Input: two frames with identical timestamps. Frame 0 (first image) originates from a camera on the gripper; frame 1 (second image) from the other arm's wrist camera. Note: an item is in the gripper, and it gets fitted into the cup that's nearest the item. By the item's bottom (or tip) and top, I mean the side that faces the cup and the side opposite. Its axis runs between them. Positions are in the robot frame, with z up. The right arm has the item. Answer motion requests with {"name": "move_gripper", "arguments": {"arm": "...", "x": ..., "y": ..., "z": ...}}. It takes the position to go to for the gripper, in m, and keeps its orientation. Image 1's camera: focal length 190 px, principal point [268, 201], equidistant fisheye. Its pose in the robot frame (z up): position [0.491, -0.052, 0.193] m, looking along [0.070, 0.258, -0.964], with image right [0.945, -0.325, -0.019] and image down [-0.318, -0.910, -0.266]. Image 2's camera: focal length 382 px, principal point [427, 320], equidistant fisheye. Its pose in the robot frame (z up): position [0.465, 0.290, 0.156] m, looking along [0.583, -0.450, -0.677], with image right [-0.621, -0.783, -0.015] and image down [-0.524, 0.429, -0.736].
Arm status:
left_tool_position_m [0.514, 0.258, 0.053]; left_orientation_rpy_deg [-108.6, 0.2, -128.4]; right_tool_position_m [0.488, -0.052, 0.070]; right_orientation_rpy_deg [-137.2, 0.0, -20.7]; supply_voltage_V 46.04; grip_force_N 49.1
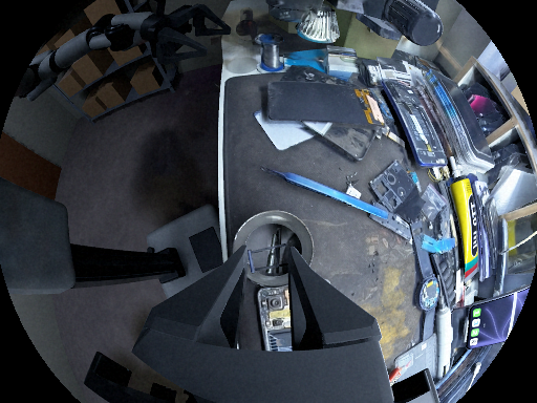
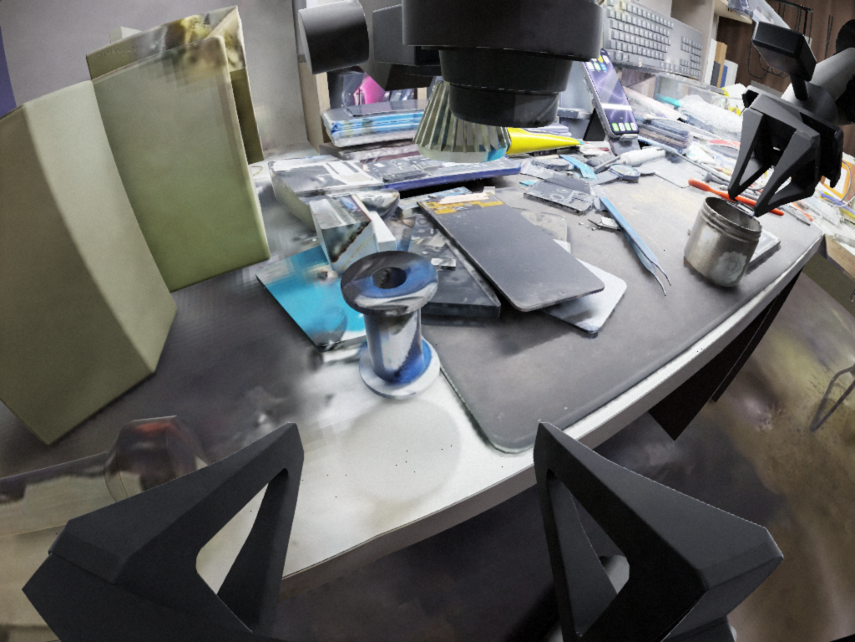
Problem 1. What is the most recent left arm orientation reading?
[-108.6, 0.2, -128.4]
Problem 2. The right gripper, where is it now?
[0.488, -0.052, 0.070]
